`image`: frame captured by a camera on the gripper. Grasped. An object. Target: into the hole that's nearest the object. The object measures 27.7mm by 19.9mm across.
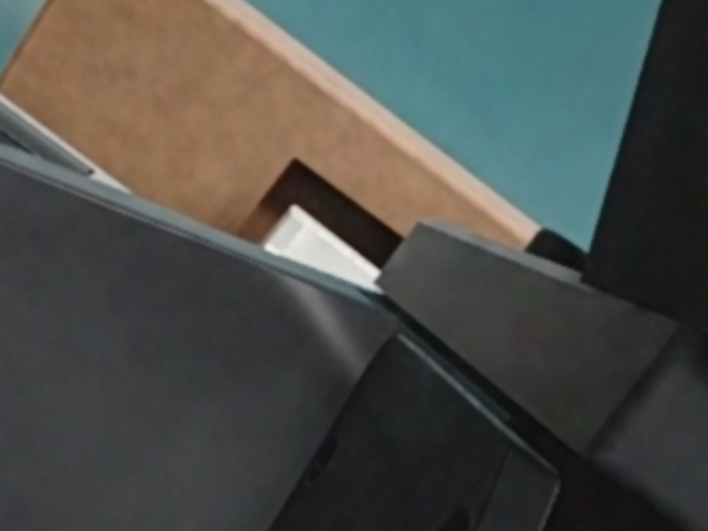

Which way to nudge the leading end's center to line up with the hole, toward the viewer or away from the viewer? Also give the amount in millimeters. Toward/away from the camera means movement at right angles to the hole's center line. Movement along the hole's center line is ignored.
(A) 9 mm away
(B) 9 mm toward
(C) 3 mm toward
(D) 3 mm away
C

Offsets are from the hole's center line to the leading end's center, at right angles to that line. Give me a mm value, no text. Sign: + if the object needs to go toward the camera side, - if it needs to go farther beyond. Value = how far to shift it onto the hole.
3

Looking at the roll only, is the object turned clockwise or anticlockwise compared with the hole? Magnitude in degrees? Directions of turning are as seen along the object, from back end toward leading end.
Clockwise, 2 deg

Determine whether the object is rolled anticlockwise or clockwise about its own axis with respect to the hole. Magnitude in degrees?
Clockwise, 2 deg
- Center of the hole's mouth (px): (291, 290)
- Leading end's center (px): (285, 324)
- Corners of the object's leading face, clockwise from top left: (289, 201), (406, 291), (281, 438), (167, 356)
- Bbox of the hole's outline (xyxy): [163, 153, 425, 416]
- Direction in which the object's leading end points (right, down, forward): [0.03, -0.40, 0.92]
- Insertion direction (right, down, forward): [0.04, -0.42, 0.91]
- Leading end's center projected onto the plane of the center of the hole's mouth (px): (288, 310)
